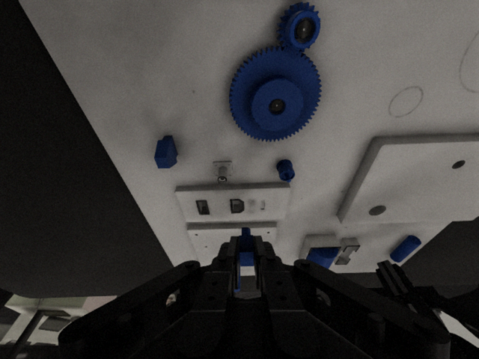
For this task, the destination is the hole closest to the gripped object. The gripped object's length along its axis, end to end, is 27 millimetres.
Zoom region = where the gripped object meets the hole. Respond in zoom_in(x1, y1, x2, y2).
zoom_in(200, 190, 300, 290)
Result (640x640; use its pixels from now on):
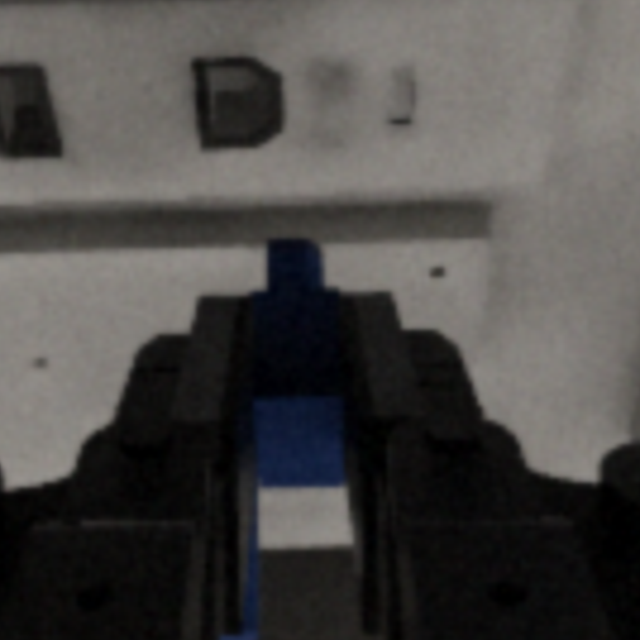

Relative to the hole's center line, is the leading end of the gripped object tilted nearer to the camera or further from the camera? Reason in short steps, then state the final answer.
Leading end at (296, 275)
20 mm back along its center line: (299, 398)
If it were straight, that would be at (302, 404)
The difference has a component of 5.6 px nearer to the camera
At about 3.75 px/mm, that's 5.6 / 3.75 = 1.5 mm
Its back end leans asin(1.5 / 20) = 4° that way, so its leading end points further from the camera
=> further

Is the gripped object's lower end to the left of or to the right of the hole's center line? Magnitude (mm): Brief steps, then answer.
Leading end at (296, 275), hole at (239, 105)
Gap along the axis ≈ 33.4 mm
Pushed straight in, it lands at (288, 103)
Its miss has a component of 49.5 px to the right
Scale that way ≈ 5.92 px/mm
Offset = 49.5 / 5.92 = 8.4 mm
=> 8.4 mm right

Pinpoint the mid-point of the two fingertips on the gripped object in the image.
(298, 391)

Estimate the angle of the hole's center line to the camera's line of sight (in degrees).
49

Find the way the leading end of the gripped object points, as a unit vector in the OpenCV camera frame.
[0.01, -0.59, 0.81]
